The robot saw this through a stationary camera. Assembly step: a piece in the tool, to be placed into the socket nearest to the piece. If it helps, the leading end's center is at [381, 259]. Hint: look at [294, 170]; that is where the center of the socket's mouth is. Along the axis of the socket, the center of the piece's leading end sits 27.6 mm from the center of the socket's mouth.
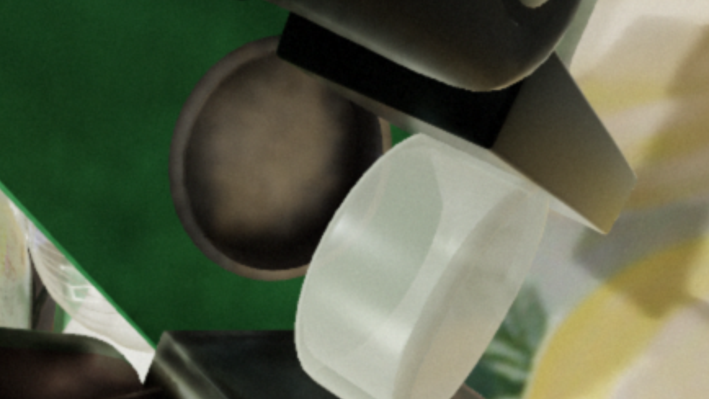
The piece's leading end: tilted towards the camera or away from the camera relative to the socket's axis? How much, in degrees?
21.7 degrees towards
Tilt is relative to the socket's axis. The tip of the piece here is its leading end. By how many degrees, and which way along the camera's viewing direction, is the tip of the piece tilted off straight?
21.7° toward the camera
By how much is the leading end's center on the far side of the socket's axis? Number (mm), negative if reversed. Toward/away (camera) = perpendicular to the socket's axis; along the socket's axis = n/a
-3
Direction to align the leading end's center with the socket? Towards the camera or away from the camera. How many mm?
3 mm away
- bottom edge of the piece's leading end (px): [317, 376]
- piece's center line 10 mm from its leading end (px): [463, 305]
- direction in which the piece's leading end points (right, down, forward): [-0.82, -0.48, 0.32]
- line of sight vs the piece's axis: 66.7 degrees
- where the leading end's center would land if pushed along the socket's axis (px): [263, 179]
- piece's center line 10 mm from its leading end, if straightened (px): [445, 303]
